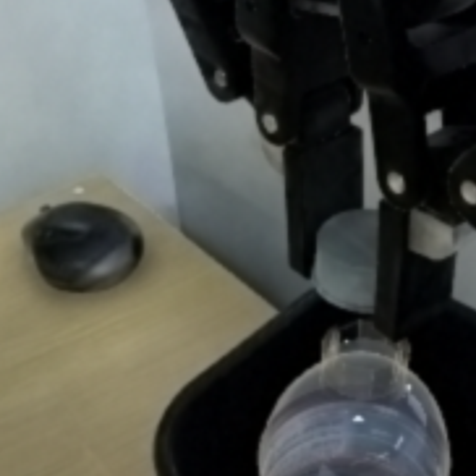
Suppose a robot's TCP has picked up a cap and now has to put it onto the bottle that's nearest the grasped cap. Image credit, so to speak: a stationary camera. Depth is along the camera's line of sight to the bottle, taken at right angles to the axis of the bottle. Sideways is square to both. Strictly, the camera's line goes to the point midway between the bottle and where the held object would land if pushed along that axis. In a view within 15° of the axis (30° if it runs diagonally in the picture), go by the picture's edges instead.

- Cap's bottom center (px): (368, 277)
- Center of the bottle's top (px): (366, 345)
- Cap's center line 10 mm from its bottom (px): (370, 243)
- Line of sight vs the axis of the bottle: 48.1°
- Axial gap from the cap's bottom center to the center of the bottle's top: 28.5 mm
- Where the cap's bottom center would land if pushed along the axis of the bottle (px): (362, 360)
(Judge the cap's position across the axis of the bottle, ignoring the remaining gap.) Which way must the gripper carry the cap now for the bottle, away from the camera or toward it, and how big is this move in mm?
Away from the camera, 6.4 mm.
